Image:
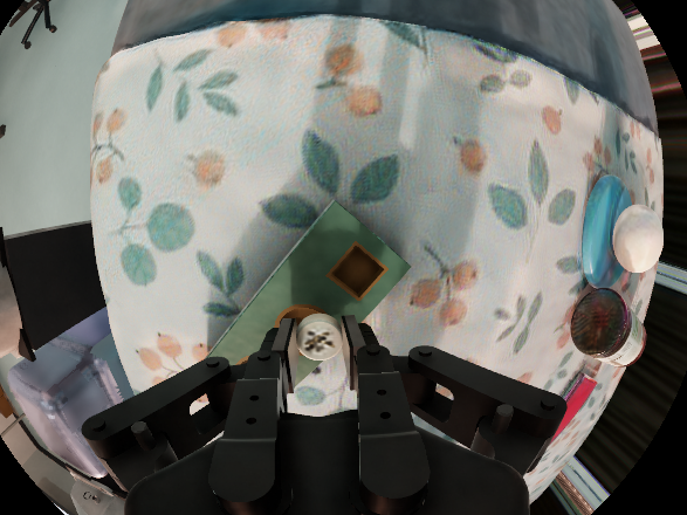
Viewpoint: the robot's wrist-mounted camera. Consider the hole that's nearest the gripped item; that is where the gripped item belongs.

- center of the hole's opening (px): [304, 331]
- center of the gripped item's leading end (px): [319, 333]
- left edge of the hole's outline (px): [278, 330]
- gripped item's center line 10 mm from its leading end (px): [319, 341]
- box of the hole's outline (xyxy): [278, 307, 330, 352]
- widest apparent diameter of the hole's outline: 52 px
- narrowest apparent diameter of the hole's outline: 44 px
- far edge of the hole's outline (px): [304, 352]
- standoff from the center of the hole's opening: 4.8 mm
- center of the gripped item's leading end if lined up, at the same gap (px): [303, 335]
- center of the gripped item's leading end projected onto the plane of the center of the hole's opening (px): [319, 329]
